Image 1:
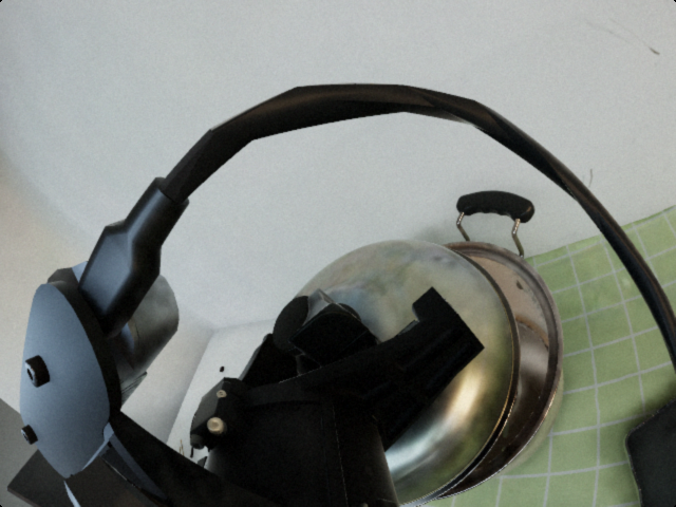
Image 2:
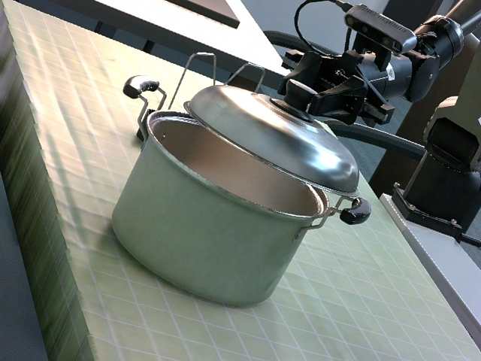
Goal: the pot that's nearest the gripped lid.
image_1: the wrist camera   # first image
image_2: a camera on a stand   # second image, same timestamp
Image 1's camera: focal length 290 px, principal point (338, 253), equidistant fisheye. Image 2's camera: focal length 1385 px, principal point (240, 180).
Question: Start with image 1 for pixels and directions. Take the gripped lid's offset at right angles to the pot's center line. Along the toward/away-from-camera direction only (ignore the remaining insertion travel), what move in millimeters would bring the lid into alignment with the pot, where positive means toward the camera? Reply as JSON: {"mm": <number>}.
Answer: {"mm": 8.5}

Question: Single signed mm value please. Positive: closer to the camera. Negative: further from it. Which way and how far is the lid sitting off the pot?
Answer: -8.5

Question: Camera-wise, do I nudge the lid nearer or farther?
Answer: nearer

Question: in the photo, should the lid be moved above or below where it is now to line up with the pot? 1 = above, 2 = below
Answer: 1

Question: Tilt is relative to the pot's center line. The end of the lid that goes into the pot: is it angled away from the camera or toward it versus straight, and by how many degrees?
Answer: Away from the camera, 7°

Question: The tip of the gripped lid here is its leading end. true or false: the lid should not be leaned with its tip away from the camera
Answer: true

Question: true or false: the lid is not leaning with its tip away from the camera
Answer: false
